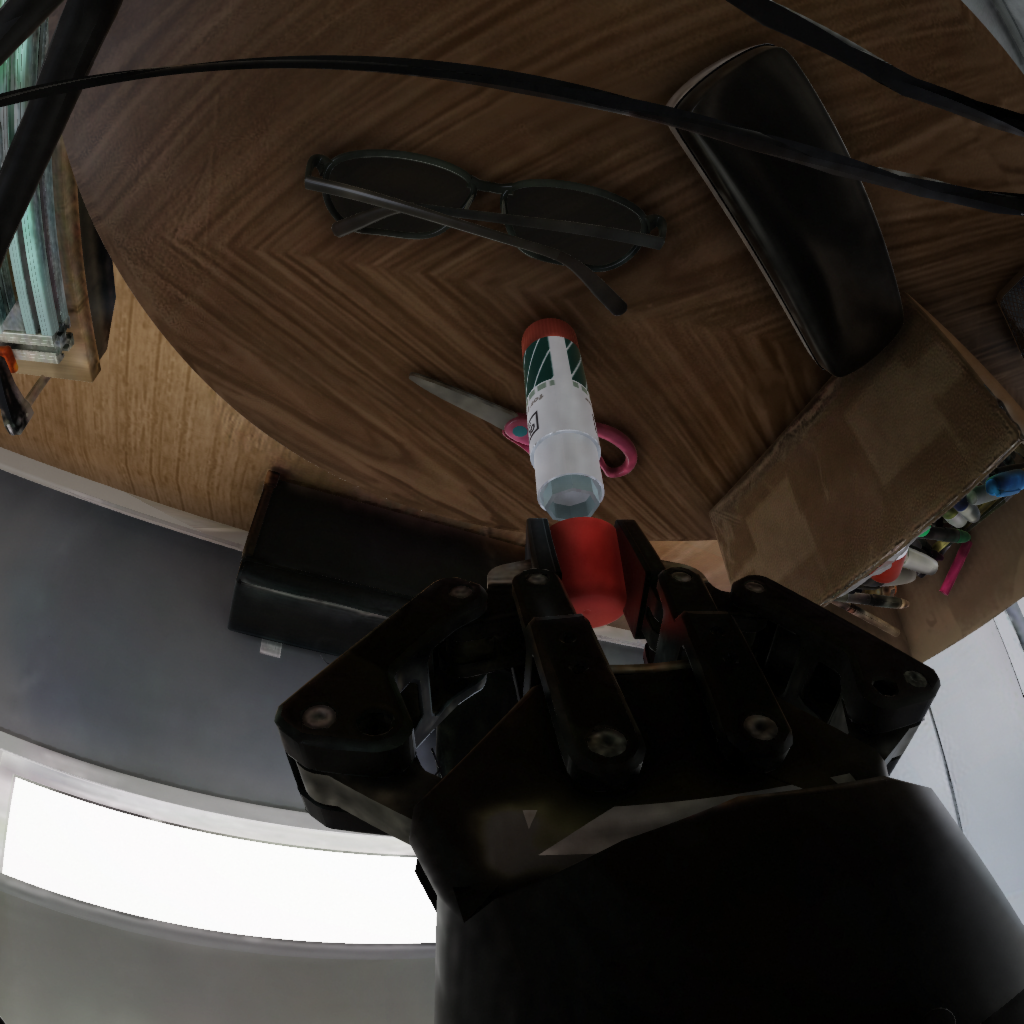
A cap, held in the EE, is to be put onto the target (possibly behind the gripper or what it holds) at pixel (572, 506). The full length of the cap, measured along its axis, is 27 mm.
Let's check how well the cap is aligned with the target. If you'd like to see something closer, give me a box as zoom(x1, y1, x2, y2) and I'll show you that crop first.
zoom(450, 470, 670, 690)
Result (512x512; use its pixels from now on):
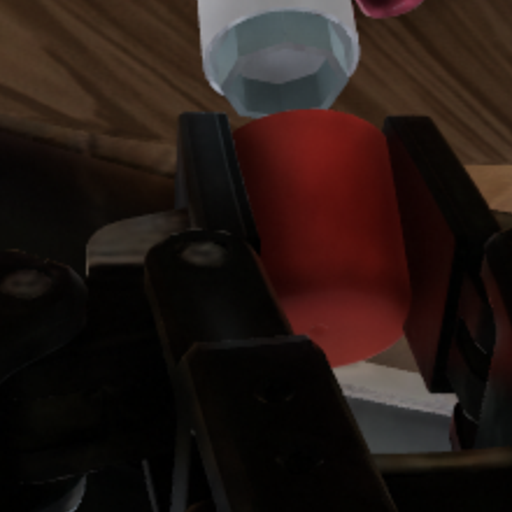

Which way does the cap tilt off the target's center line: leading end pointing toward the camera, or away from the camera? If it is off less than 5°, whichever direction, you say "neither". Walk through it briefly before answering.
Leading end at [299, 165]
20 mm back along its center line: [314, 288]
If it were straight, that would be at [313, 288]
The difference has a component of 0.4 px toward the camera
At about 3.66 px/mm, that's 0.4 / 3.66 = 0.1 mm
Its rear end leans asin(0.1 / 20) = 0° that way
Answer: neither

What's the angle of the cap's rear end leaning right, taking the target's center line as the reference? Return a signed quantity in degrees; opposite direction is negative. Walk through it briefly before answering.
Leading end at [299, 165]
20 mm back along its center line: [314, 288]
If it were straight, that would be at [313, 288]
The difference has a component of 0.2 px right
At about 7.55 px/mm, that's 0.2 / 7.55 = 0.0 mm
Its rear end leans asin(0.0 / 20) = 0° that way
Answer: 0

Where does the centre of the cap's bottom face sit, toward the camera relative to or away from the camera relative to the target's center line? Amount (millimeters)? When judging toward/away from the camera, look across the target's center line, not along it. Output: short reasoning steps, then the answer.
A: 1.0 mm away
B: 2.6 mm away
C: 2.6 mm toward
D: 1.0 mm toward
Leading end at [299, 165], target at [284, 84]
Gap along the axis ≈ 12.9 mm
Pushed straight on, it lands at [290, 94]
Its miss has a component of 10.9 px away from the camera
Scale that way ≈ 4.23 px/mm
Offset = 10.9 / 4.23 = 2.6 mm
Answer: B

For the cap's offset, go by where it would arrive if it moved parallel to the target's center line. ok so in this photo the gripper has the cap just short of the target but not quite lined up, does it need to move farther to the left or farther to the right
farther to the left

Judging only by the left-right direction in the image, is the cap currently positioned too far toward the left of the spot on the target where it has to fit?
No

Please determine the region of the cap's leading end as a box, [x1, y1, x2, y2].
[206, 107, 390, 216]

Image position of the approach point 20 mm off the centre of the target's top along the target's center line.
[298, 198]
